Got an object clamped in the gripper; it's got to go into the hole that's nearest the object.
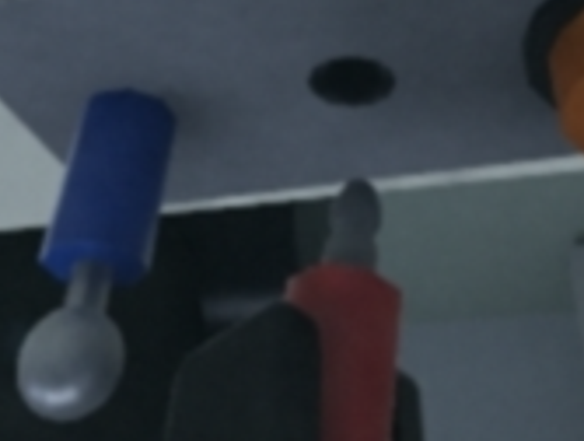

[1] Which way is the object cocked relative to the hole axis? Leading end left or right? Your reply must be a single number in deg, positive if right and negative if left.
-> 6
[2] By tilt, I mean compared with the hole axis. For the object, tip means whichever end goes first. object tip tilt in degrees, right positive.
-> 6
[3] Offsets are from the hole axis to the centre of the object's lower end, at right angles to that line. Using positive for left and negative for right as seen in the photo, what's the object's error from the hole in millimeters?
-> -1.7 mm
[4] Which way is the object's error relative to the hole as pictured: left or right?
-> Right
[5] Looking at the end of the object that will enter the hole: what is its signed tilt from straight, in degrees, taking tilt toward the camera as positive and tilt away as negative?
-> -8°
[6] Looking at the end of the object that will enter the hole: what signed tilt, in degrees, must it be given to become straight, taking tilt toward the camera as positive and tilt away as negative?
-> 8°
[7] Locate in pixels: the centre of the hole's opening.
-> x=351, y=82
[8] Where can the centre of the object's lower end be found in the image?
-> x=360, y=187
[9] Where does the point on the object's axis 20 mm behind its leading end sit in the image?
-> x=343, y=309
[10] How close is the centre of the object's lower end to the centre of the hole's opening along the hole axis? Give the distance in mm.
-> 19.3 mm
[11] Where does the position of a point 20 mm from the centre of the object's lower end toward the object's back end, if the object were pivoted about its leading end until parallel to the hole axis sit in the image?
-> x=357, y=319
